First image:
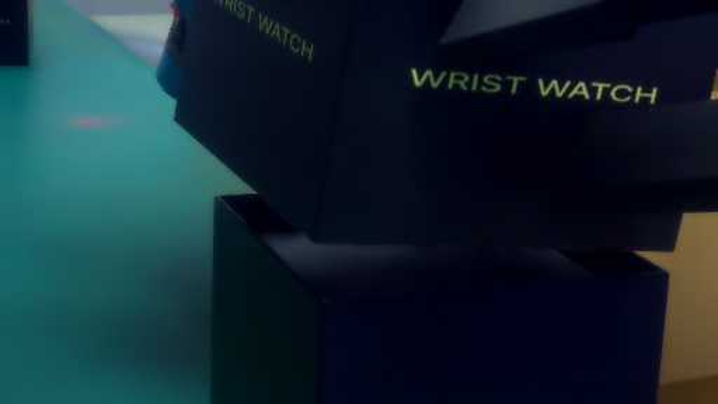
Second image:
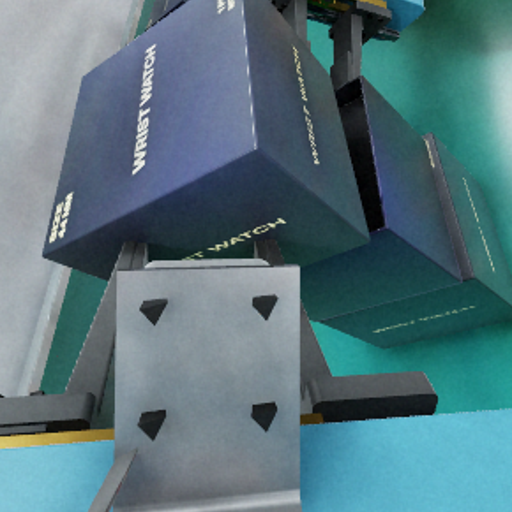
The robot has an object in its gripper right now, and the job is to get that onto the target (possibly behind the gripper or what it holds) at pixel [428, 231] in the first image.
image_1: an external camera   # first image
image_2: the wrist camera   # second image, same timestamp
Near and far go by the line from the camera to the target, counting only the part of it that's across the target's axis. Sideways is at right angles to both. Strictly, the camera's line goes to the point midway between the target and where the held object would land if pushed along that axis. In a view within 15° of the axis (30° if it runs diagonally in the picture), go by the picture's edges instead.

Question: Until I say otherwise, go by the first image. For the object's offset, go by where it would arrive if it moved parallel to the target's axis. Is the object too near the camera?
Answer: Yes
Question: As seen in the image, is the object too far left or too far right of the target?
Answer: Too far left
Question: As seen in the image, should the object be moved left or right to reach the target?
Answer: Right
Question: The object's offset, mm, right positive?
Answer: -4.7 mm
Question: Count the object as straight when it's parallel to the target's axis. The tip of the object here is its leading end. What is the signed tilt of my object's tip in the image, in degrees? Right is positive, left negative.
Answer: -7°
